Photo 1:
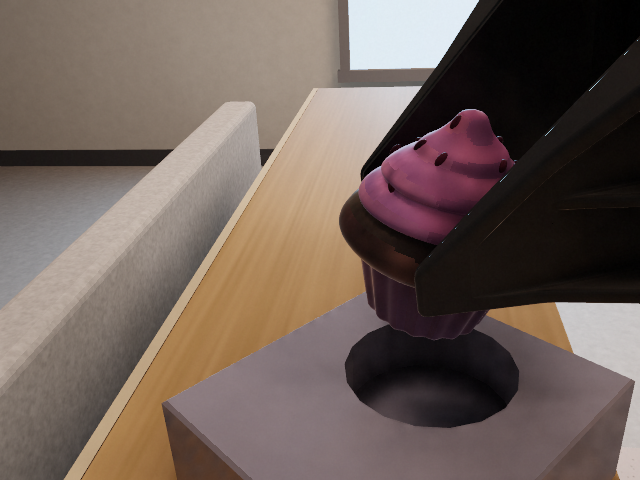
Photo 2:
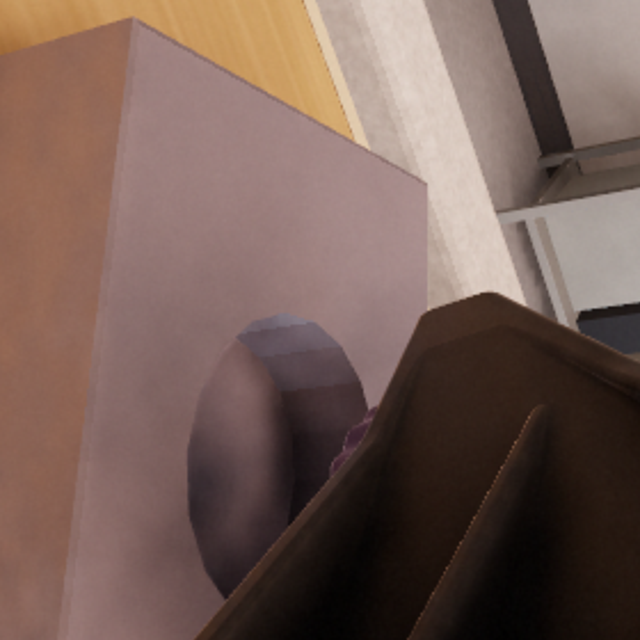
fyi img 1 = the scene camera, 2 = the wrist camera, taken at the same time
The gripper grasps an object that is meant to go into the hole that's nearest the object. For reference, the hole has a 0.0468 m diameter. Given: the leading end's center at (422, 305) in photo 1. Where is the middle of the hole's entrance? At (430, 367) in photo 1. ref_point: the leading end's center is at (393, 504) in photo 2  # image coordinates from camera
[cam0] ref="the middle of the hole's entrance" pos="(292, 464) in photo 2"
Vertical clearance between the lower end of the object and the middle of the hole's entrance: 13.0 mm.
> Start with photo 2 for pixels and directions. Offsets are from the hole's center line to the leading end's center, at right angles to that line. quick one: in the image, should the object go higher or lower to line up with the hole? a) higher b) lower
a
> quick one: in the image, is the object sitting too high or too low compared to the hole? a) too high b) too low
b
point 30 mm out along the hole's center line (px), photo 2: (462, 448)
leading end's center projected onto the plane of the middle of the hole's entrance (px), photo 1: (421, 344)
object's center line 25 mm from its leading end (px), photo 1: (441, 227)
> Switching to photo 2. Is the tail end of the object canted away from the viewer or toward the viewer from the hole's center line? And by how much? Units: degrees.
10 degrees toward
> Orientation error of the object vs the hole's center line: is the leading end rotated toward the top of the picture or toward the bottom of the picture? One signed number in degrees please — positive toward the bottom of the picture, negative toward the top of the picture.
-4
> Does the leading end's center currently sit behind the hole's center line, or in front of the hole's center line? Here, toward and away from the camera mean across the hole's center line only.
behind
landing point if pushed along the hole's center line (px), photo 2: (323, 510)
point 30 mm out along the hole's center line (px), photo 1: (433, 270)
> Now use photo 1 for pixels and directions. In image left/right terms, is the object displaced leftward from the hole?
Yes
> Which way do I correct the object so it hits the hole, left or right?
right
